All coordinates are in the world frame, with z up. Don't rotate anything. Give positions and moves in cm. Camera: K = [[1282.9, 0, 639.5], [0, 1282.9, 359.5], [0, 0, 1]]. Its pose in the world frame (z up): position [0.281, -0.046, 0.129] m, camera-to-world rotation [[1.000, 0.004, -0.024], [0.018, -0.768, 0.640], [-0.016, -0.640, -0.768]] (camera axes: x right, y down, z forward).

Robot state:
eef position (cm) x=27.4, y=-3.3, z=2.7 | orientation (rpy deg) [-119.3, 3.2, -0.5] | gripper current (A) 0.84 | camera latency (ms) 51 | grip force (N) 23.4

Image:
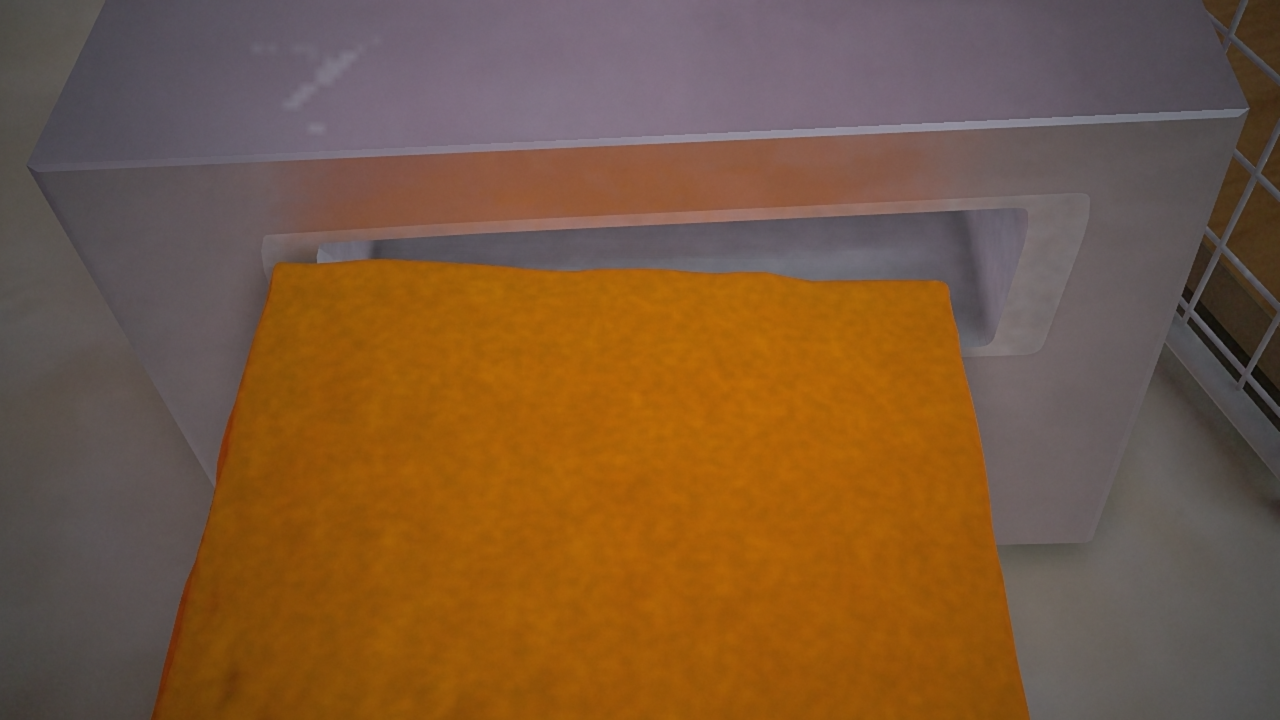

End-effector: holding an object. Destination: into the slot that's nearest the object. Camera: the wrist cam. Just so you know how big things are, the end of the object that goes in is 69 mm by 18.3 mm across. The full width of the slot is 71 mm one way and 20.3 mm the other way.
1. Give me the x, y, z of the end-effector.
x=27.4, y=-3.3, z=2.7
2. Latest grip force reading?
23.4 N
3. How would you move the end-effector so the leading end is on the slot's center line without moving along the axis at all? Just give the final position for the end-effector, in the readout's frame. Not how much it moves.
x=28.0, y=-3.3, z=3.0
